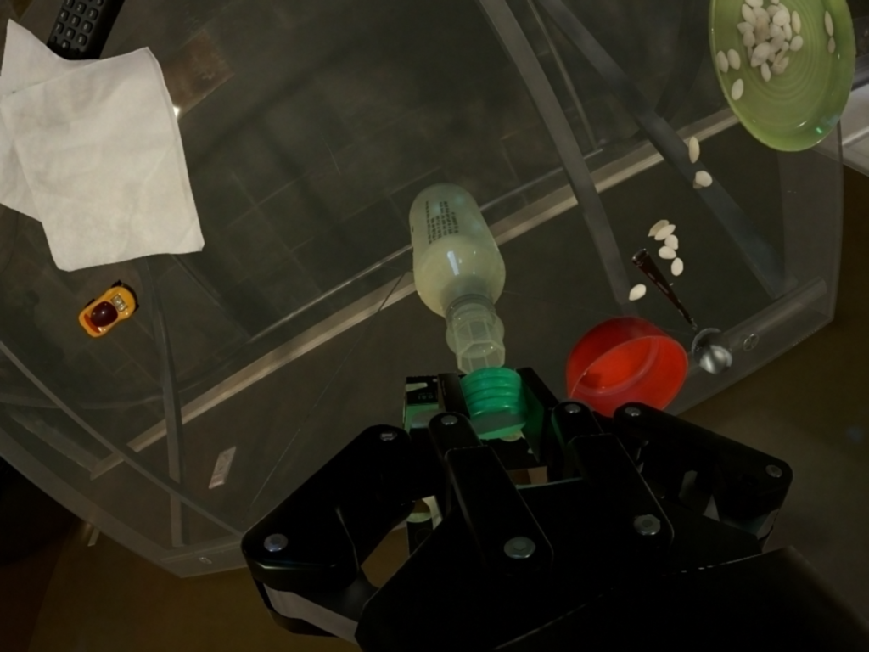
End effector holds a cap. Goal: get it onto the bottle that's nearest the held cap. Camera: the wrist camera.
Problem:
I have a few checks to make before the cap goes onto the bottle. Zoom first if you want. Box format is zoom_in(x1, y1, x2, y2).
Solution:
zoom_in(380, 300, 540, 460)
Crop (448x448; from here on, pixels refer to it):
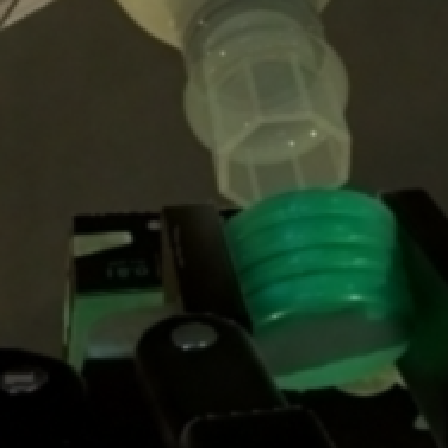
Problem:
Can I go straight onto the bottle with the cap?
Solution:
No. Tilt the cap's back end 3° to the right and 14° nearer to the camera, pivoting on its leading end. Move the cap 3 mm nearer to the camera. Then guide it straight on.
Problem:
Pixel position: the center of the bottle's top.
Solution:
[284, 165]
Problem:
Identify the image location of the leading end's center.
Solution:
[303, 237]
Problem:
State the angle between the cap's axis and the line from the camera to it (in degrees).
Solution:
59
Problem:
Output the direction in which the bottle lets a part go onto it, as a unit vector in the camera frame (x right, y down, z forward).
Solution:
[-0.07, -0.58, 0.81]
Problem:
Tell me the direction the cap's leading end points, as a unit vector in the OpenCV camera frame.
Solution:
[-0.08, -0.77, 0.64]
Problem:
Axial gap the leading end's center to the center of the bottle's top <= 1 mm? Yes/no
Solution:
no
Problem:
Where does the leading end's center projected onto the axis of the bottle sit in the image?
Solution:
[299, 225]
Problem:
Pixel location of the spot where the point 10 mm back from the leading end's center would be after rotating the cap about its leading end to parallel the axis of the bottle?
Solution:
[316, 290]
